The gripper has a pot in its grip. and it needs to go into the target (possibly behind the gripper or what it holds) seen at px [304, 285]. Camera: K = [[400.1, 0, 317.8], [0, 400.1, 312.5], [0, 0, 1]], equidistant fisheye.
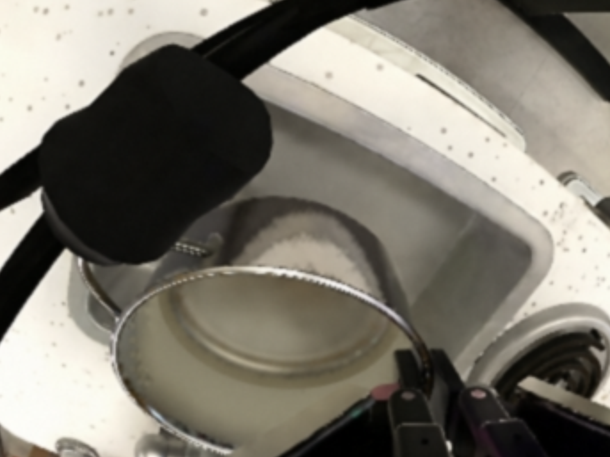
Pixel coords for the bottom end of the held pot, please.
[281, 294]
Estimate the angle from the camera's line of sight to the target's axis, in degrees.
32°
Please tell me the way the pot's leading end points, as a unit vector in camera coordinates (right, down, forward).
[0.03, -0.69, 0.72]
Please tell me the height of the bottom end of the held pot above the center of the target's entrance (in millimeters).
12.4 mm
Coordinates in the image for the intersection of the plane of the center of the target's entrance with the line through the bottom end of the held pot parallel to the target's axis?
[282, 281]
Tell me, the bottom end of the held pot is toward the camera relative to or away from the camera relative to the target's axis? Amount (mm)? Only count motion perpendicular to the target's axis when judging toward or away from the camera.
toward, 2.3 mm
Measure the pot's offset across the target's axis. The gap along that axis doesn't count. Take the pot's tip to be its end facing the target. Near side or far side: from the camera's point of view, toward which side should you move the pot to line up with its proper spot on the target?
Far side
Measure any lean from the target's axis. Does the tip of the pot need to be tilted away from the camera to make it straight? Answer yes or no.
yes
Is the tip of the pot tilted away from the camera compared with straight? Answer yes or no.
no
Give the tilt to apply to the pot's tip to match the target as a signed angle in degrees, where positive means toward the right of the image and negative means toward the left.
-4°
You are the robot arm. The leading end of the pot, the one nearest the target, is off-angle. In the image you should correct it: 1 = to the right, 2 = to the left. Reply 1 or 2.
2
